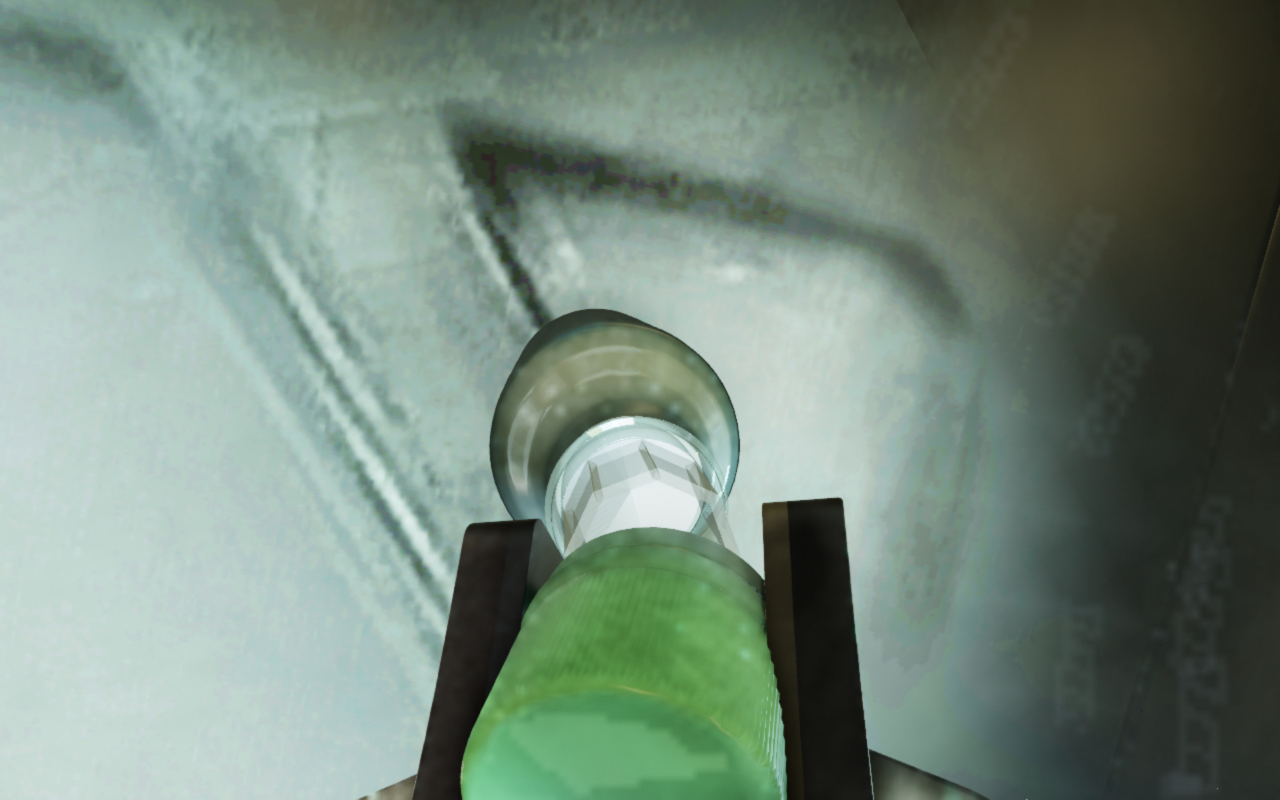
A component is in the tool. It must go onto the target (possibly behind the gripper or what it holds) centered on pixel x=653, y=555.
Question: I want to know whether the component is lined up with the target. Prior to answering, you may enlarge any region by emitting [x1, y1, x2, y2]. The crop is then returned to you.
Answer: [470, 290, 980, 800]
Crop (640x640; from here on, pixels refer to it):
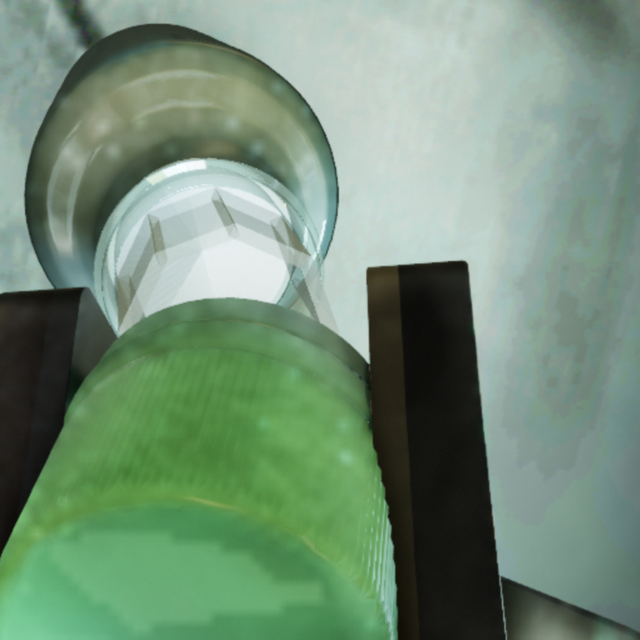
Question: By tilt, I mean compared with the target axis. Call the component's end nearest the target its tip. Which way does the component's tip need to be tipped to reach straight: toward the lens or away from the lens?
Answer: Away from the lens, by 8°.
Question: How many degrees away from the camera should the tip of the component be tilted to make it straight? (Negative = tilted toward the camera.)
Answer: 8°
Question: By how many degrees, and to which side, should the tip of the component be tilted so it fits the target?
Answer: 18° to the left
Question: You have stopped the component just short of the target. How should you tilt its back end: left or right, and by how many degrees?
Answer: Right, 18°
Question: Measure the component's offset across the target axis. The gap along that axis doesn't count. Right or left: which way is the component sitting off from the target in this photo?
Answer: left
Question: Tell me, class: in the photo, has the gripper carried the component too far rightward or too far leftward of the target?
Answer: It has carried it too far leftward.
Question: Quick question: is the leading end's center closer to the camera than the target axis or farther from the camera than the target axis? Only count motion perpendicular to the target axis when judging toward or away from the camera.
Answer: Farther
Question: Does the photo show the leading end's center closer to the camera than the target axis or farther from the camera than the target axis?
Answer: Farther
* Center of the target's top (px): (229, 333)
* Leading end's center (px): (239, 437)
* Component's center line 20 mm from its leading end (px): (191, 629)
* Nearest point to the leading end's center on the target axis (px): (254, 401)
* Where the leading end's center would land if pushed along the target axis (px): (217, 363)
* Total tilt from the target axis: 20°
